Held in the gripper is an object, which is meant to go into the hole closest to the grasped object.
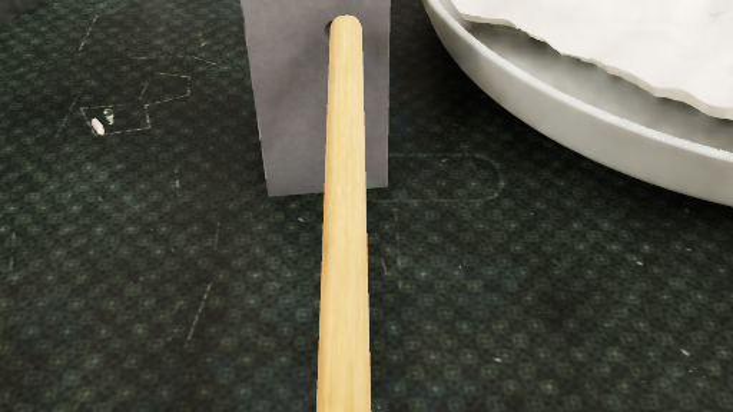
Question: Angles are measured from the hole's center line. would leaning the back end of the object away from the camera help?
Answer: no
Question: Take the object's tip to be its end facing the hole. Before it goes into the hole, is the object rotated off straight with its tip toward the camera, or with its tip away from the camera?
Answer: It's rotated with its tip toward the camera.
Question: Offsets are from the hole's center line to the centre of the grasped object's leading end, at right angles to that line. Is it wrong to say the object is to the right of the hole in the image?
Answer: No
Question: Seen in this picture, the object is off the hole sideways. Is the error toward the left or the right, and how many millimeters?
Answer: Toward the right, 1.1 mm
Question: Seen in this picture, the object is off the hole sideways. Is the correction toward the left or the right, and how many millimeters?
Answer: Toward the left, 1.1 mm
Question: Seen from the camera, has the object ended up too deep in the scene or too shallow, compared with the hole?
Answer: Too shallow
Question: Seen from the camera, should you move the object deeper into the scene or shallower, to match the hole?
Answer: Deeper
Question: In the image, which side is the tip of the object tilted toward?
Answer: Right
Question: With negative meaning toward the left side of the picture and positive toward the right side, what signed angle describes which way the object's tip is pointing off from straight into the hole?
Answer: +6°
